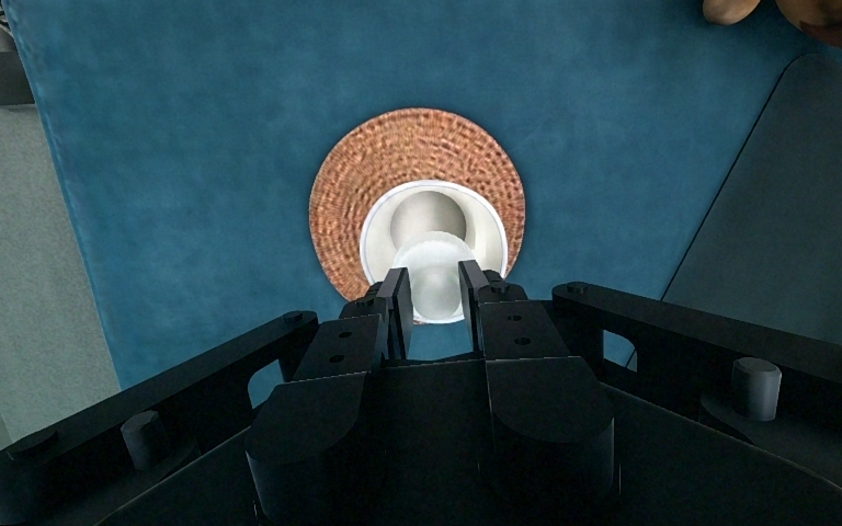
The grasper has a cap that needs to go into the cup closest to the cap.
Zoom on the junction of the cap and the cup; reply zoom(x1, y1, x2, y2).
zoom(290, 140, 560, 410)
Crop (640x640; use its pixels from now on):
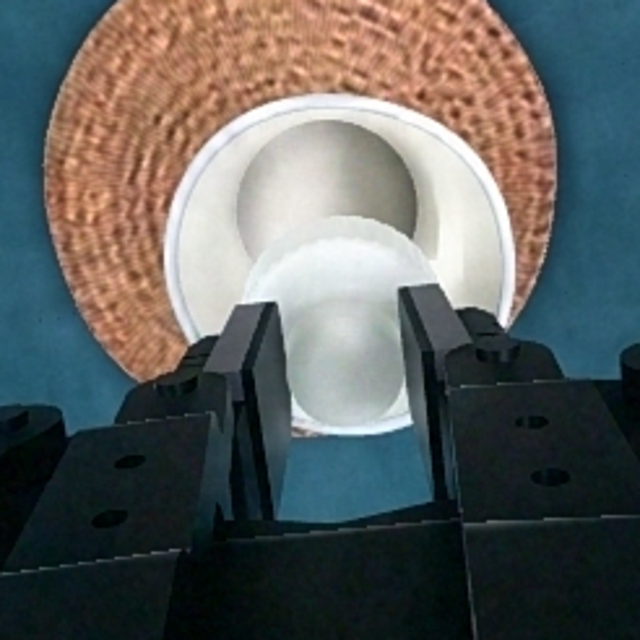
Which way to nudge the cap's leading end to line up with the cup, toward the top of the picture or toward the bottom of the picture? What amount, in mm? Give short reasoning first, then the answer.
Leading end at (342, 310), cup at (339, 274)
Gap along the axis ≈ 11.5 mm
Pushed straight in, it lands at (338, 295)
Its miss has a component of 21.5 px toward the bottom of the picture
Scale that way ≈ 4.69 px/mm
Offset = 21.5 / 4.69 = 4.6 mm
So: Up, 4.6 mm
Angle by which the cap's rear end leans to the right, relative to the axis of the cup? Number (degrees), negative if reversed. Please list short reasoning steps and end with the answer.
Leading end at (342, 310)
30 mm back along its center line: (346, 383)
If it were straight, that would be at (354, 361)
The difference has a component of 7.8 px to the left
At about 6.24 px/mm, that's 7.8 / 6.24 = 1.2 mm
Its rear end leans asin(1.2 / 30) = 2° that way, so its leading end points to the right
So: -2
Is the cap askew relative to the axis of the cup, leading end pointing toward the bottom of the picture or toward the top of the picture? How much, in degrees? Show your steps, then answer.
Leading end at (342, 310)
30 mm back along its center line: (346, 383)
If it were straight, that would be at (354, 361)
The difference has a component of 22.1 px toward the bottom of the picture
At about 5.91 px/mm, that's 22.1 / 5.91 = 3.7 mm
Its rear end leans asin(3.7 / 30) = 7° that way, so its leading end points toward the top of the picture
So: Up, 7 degrees
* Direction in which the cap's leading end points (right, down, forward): [0.01, -0.37, 0.93]
